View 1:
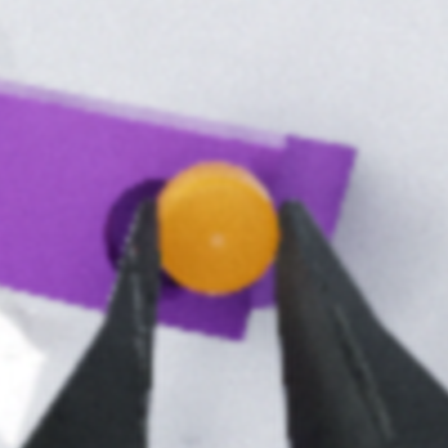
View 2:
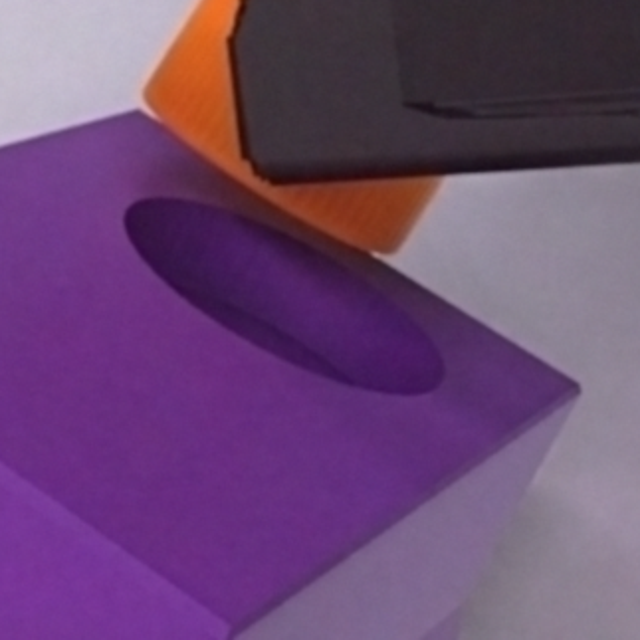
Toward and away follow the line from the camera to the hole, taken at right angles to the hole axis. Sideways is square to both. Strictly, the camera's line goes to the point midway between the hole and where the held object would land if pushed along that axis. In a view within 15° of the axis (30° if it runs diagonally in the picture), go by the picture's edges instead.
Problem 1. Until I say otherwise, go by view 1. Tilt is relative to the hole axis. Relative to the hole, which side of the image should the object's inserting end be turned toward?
Right
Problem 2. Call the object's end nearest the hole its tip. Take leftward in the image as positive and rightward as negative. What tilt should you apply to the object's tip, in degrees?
-10°
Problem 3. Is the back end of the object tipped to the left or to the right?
right
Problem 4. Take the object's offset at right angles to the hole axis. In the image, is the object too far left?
No
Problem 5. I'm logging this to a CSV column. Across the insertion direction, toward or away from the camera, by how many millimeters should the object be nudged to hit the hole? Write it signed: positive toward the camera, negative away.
-8.8
